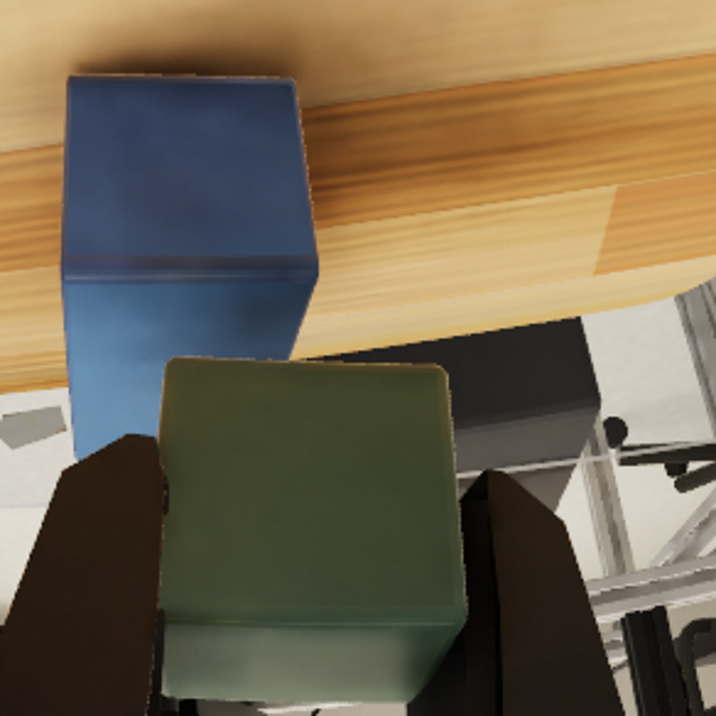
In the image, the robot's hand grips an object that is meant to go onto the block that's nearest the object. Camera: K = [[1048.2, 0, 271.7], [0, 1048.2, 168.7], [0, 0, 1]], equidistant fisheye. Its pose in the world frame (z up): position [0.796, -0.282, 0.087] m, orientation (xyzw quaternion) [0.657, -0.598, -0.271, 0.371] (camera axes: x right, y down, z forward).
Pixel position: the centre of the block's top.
[175, 387]
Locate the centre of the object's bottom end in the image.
[299, 425]
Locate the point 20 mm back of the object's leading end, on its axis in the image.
[298, 582]
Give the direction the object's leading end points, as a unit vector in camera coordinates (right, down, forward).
[0.02, -0.71, 0.70]
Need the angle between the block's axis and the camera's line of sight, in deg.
66
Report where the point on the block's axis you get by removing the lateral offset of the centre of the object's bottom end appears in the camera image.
[180, 471]
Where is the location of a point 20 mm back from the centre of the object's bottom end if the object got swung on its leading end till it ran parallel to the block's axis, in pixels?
[317, 589]
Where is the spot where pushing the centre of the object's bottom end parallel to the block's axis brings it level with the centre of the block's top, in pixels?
[290, 335]
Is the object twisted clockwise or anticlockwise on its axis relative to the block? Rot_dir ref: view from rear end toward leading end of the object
anticlockwise
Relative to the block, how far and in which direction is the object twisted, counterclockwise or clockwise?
It's twisted 6° counterclockwise.
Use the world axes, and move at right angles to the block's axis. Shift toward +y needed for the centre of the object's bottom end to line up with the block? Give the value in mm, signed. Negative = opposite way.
13.1
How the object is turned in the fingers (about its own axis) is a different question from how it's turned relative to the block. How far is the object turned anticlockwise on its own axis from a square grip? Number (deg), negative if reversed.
7
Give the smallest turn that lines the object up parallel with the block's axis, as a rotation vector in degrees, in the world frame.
[7, -8, 0]
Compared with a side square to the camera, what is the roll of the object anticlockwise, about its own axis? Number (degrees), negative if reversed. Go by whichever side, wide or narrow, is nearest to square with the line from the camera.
-3
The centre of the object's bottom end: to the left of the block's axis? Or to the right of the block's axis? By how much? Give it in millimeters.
15.0 mm right
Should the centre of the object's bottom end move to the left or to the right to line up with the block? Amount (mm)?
15.0 mm left
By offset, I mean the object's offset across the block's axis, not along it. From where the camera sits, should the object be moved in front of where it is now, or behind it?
behind
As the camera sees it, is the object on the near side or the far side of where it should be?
the near side
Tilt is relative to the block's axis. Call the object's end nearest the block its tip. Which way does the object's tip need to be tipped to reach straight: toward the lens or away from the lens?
Toward the lens, by 9°.
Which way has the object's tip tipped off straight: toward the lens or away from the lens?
Away from the lens, by 9°.
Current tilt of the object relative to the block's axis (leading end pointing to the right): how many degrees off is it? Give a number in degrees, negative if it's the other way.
6
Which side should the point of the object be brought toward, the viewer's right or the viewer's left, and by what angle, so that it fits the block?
The viewer's left, 6°
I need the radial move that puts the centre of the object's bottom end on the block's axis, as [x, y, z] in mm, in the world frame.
[-15.3, 13.1, 0.0]
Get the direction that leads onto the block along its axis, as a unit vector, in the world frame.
[0.00, 0.00, -1.00]
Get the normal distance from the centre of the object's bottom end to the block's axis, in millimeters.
20.1
